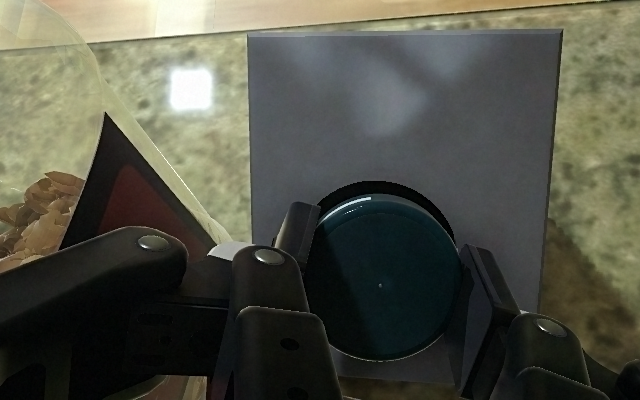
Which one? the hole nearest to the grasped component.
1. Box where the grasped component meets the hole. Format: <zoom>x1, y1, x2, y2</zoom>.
<zoom>280, 120, 560, 400</zoom>
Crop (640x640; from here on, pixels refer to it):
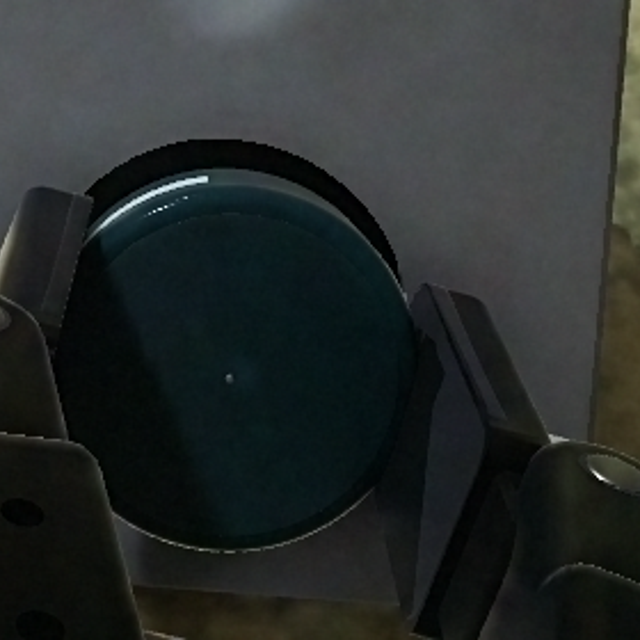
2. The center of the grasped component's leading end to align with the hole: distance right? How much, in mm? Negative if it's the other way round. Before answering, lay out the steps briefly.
Leading end at (221,339), hole at (218,321)
Gap along the axis ≈ 5.1 mm
Pushed straight in, it lands at (223,326)
Its miss has a component of 5.5 px right
Scale that way ≈ 8.39 px/mm
Offset = 5.5 / 8.39 = 0.7 mm
=> -0.7
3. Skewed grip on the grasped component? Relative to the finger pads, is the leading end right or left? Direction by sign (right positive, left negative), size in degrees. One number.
0
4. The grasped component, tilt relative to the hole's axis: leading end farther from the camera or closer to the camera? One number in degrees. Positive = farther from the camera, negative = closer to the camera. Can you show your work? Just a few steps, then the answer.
Leading end at (221,339)
10 mm back along its center line: (226,365)
If it were straight, that would be at (216,368)
The difference has a component of 4.7 px closer to the camera
At about 8.75 px/mm, that's 4.7 / 8.75 = 0.5 mm
Its tail end leans asin(0.5 / 10) = 3° that way, so its leading end points farther from the camera
=> 3
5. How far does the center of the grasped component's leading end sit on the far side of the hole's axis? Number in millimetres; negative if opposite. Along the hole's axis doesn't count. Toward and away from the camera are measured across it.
0.5
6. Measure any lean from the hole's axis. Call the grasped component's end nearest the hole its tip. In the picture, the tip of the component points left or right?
left
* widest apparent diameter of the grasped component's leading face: 350 px
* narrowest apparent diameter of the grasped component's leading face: 335 px
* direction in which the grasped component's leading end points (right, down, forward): [0.04, -0.16, 0.99]
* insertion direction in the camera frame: [0.15, -0.20, 0.97]
